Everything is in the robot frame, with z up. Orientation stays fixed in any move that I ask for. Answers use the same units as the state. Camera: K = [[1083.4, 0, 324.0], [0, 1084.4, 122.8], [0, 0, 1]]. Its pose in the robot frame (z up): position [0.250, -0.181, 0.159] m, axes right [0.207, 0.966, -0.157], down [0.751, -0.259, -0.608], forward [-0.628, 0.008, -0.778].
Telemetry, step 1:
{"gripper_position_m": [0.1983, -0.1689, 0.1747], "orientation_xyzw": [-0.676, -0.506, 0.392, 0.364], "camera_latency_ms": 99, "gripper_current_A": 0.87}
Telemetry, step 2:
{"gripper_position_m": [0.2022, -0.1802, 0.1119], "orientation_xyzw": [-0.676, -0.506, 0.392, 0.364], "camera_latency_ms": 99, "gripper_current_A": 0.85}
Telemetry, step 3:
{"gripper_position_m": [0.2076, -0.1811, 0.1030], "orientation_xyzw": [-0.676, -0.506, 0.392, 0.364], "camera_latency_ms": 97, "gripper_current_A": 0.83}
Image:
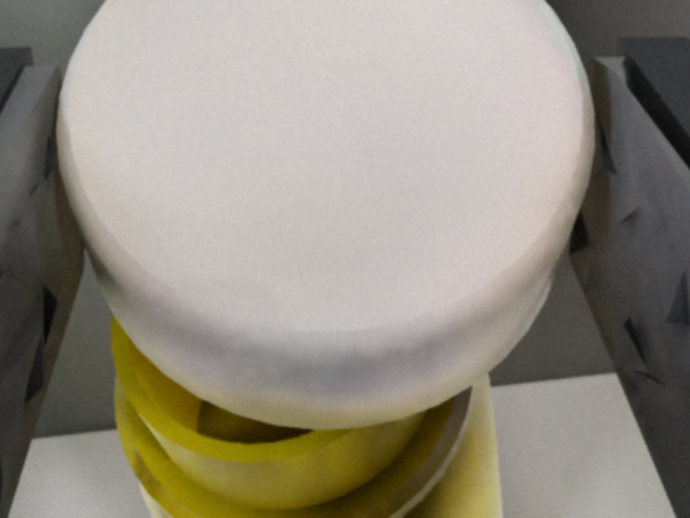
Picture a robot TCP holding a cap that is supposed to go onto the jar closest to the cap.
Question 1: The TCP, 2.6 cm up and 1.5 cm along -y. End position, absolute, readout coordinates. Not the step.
[0.2076, -0.1961, 0.1290]
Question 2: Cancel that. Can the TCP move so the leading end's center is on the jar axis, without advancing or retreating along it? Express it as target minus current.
[-0.0031, -0.0069, 0.0000]
